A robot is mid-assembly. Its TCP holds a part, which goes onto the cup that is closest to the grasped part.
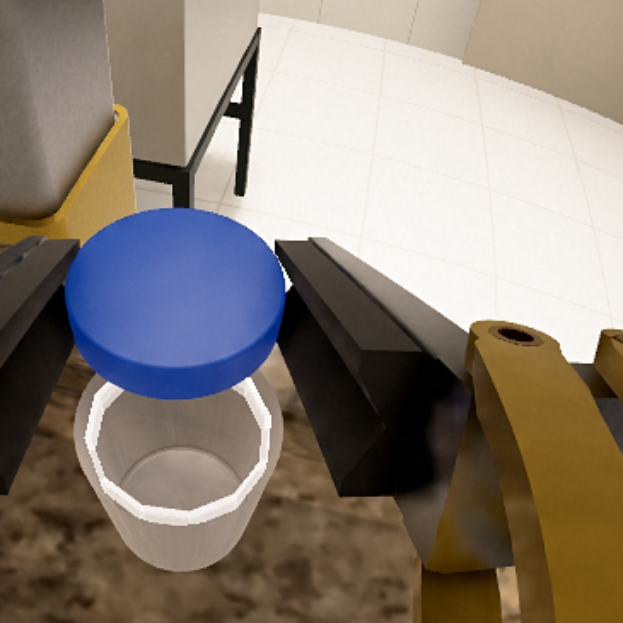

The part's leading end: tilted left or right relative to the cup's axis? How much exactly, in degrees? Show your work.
Leading end at [175, 310]
10 mm back along its center line: [175, 278]
If it were straight, that would be at [174, 280]
The difference has a component of 0.7 px right
At about 4.93 px/mm, that's 0.7 / 4.93 = 0.1 mm
Its rear end leans asin(0.1 / 10) = 1° that way, so its leading end points left
=> left, 1°

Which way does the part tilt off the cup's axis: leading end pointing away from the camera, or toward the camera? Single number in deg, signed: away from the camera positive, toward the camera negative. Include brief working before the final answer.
Leading end at [175, 310]
10 mm back along its center line: [175, 278]
If it were straight, that would be at [174, 280]
The difference has a component of 1.9 px away from the camera
At about 3.74 px/mm, that's 1.9 / 3.74 = 0.5 mm
Its rear end leans asin(0.5 / 10) = 3° that way, so its leading end points toward the camera
=> -3

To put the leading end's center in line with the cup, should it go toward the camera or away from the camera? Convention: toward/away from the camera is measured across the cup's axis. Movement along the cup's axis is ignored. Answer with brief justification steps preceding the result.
Leading end at [175, 310], cup at [178, 426]
Gap along the axis ≈ 9.1 mm
Pushed straight on, it lands at [176, 333]
Its miss has a component of 93.0 px away from the camera
Scale that way ≈ 3.93 px/mm
Offset = 93.0 / 3.93 = 23.7 mm
=> toward

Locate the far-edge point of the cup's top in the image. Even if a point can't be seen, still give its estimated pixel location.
[175, 348]

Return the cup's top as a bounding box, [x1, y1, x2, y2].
[86, 348, 271, 516]

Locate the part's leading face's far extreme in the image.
[173, 238]

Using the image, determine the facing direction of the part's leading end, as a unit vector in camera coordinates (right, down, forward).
[-0.02, 0.52, 0.85]

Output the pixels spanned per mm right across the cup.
4.8
